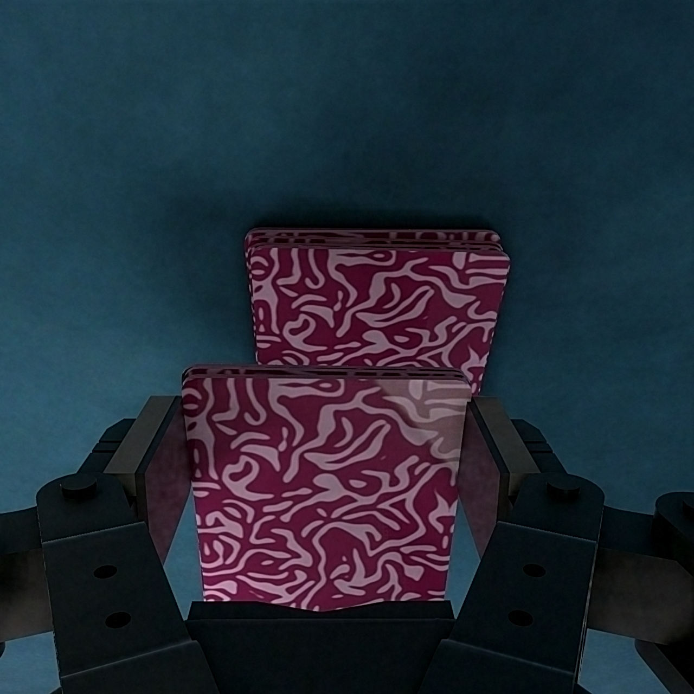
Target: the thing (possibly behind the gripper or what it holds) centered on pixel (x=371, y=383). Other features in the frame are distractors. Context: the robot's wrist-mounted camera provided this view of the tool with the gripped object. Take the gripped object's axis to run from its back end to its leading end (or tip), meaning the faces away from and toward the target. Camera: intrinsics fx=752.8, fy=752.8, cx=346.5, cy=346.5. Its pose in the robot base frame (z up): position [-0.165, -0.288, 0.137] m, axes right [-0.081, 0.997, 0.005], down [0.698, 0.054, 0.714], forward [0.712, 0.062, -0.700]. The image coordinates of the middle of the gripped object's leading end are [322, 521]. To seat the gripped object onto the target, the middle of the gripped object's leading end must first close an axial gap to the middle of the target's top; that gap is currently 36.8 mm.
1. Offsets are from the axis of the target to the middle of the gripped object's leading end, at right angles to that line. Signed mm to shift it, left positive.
-12 mm
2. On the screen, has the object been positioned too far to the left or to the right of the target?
It has been positioned too far to the left.
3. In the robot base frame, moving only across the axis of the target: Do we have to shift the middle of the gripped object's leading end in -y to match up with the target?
no
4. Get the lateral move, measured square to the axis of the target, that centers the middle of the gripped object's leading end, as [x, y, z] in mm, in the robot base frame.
[-7.1, 11.6, 0.0]
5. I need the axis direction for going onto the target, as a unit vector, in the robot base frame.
[0.00, 0.00, -1.00]
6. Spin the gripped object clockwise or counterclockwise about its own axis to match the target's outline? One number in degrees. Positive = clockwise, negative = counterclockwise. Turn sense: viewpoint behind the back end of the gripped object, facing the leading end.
0
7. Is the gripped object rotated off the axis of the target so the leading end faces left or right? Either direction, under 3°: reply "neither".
neither
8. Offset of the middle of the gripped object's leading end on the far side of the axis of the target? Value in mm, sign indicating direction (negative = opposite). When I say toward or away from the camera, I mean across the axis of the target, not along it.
+6
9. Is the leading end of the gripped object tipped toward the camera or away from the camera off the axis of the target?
away
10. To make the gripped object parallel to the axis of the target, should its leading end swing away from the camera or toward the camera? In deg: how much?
toward, 13°
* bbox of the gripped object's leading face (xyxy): [180, 360, 468, 643]
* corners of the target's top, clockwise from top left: [249, 245], [516, 252], [458, 482], [265, 479]
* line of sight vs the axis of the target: 48°
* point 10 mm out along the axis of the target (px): [372, 413]
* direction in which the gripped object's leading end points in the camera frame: [-0.02, -0.53, 0.85]
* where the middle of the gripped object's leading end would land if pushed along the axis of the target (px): [325, 399]
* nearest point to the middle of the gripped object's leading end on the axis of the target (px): [375, 506]
